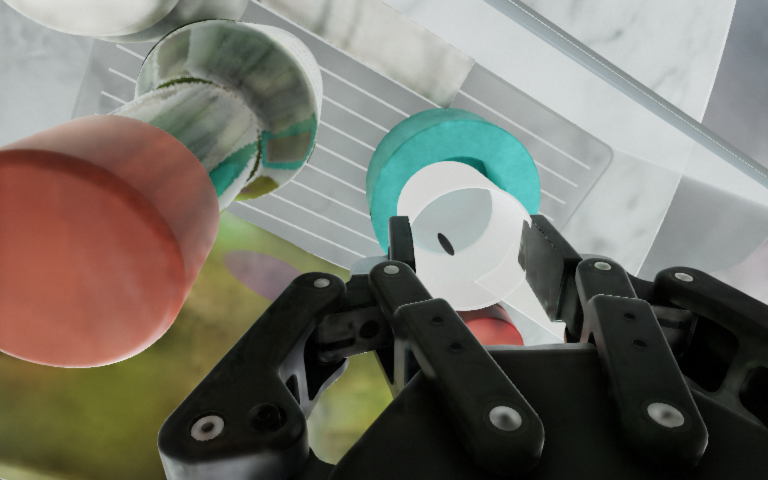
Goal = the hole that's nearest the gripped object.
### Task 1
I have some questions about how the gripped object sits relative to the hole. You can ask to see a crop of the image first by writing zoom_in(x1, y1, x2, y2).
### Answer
zoom_in(300, 100, 510, 310)
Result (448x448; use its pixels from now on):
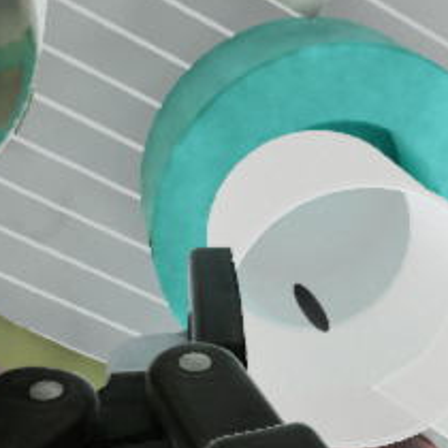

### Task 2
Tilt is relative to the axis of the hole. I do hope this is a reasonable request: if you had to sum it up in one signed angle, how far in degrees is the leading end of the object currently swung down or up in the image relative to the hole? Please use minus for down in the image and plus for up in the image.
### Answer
-4°

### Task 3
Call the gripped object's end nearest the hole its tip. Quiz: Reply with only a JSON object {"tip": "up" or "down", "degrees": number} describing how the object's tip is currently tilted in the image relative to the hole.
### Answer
{"tip": "down", "degrees": 4}

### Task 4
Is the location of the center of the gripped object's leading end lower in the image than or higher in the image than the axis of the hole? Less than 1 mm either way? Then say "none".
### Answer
none

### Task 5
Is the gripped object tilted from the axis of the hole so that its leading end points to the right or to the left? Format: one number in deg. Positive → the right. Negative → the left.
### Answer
+4

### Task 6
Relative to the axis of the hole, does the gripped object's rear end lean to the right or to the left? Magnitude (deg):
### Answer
Left, 4°

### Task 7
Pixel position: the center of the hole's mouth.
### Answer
(335, 229)

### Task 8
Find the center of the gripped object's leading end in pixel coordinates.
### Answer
(310, 234)

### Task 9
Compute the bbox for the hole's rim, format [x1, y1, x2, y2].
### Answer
[226, 120, 442, 328]

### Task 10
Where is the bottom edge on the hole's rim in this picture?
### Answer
(328, 329)

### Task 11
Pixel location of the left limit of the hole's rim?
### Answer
(225, 233)

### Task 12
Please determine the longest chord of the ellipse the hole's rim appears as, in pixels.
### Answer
224 px

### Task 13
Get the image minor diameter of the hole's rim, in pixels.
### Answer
200 px

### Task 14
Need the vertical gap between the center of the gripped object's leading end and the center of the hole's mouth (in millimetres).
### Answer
3.3 mm

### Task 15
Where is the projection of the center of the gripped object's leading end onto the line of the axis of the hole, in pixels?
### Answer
(339, 235)

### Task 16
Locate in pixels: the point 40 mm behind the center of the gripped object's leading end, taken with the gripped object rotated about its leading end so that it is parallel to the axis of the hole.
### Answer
(363, 315)

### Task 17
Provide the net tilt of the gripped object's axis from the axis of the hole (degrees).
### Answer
6°
